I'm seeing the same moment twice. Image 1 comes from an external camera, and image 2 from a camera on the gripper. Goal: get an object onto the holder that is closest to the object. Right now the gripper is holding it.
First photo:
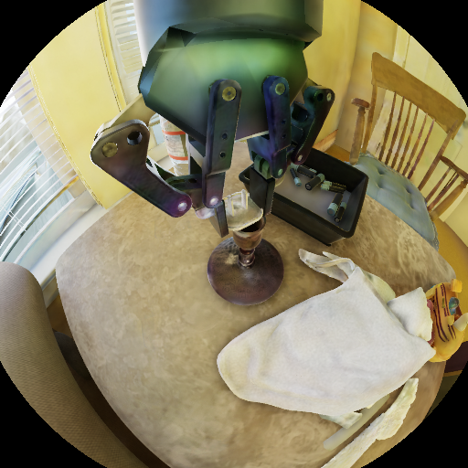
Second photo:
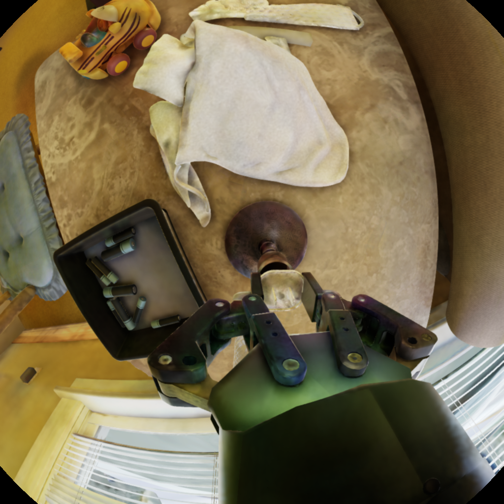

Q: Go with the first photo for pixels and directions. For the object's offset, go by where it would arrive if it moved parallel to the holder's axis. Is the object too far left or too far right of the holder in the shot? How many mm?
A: Left, 7.9 mm

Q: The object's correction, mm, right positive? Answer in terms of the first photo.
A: 7.9 mm

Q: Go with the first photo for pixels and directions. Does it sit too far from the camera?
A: Yes.
